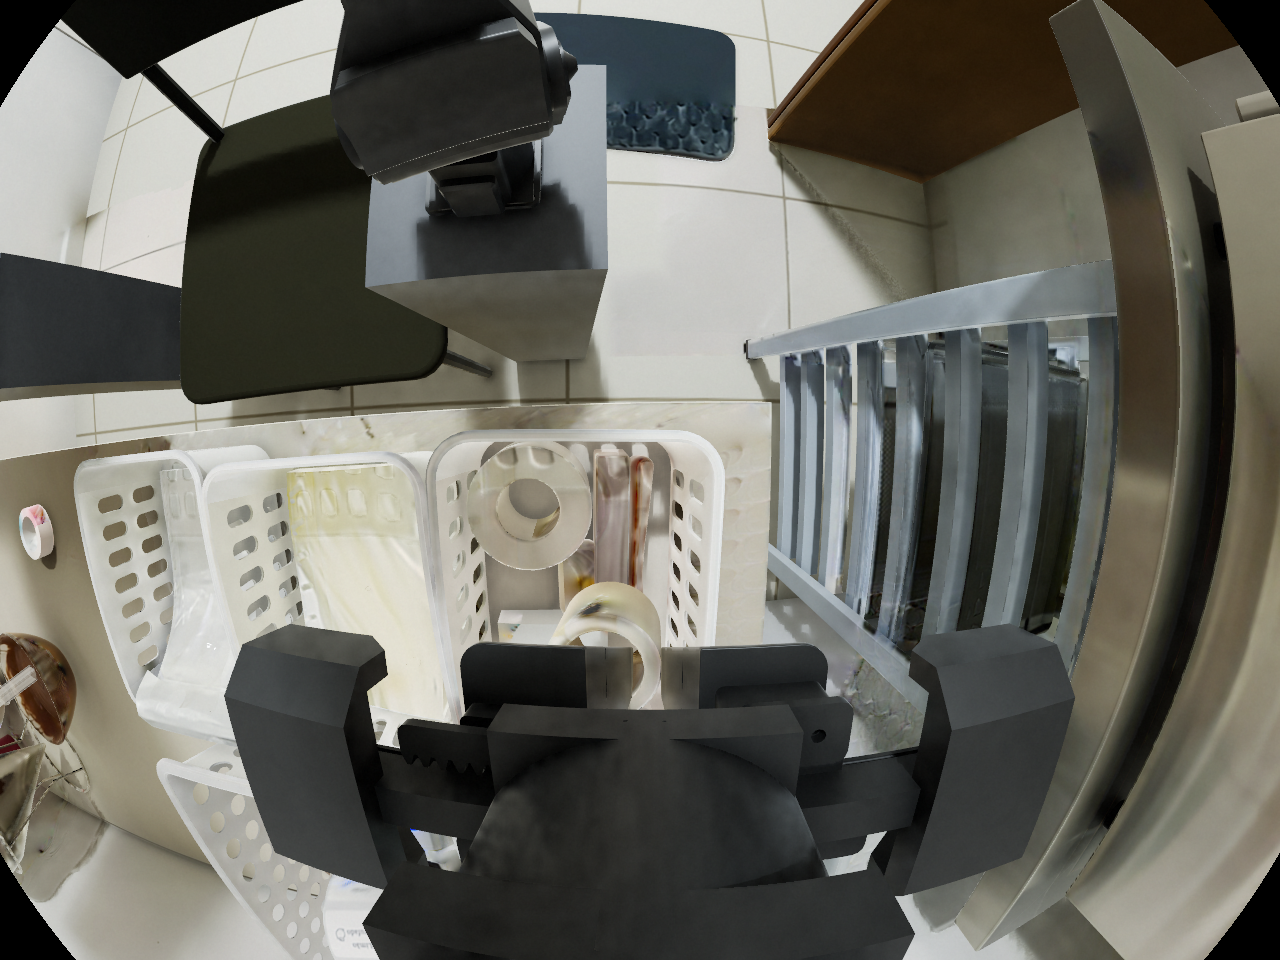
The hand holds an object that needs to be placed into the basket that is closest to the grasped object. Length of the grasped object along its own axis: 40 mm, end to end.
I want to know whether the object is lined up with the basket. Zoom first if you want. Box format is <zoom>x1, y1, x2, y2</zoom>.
<zoom>330, 340, 950, 960</zoom>
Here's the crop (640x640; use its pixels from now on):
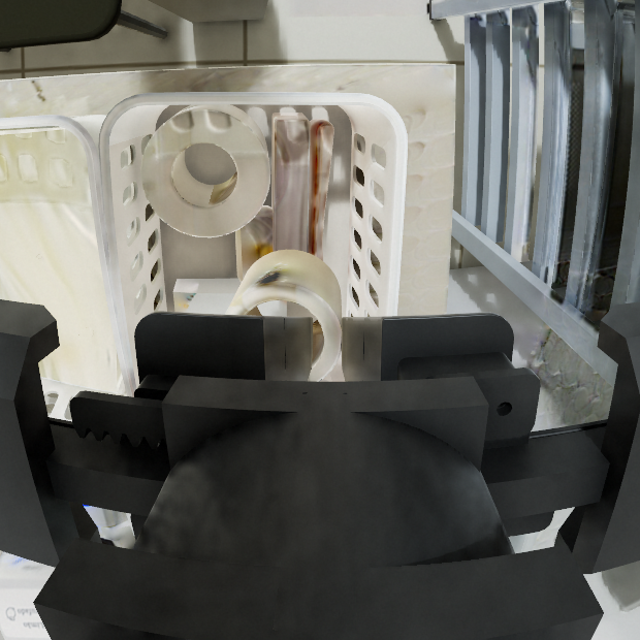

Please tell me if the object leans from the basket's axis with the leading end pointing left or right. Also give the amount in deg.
right, 8.2 deg

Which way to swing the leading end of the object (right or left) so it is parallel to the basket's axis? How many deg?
left, 8.2 deg
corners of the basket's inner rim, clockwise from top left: [105, 104], [400, 104], [379, 423], [141, 429]
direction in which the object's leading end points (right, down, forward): [0.03, -0.07, 1.00]

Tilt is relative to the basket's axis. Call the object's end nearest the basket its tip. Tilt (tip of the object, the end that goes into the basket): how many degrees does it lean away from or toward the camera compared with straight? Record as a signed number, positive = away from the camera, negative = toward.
6.2°
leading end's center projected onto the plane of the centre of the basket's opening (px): [288, 286]
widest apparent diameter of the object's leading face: 101 px
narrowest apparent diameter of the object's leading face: 92 px
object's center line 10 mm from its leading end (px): [288, 306]

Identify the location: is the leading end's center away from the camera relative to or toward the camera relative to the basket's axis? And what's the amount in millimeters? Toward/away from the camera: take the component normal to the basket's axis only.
toward, 0.6 mm

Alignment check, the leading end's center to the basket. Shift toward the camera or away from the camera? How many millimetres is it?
away, 0.6 mm
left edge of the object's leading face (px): [240, 298]

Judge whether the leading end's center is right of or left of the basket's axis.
right
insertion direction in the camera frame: [-0.12, -0.17, 0.98]
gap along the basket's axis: 10.8 mm
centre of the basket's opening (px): [255, 290]
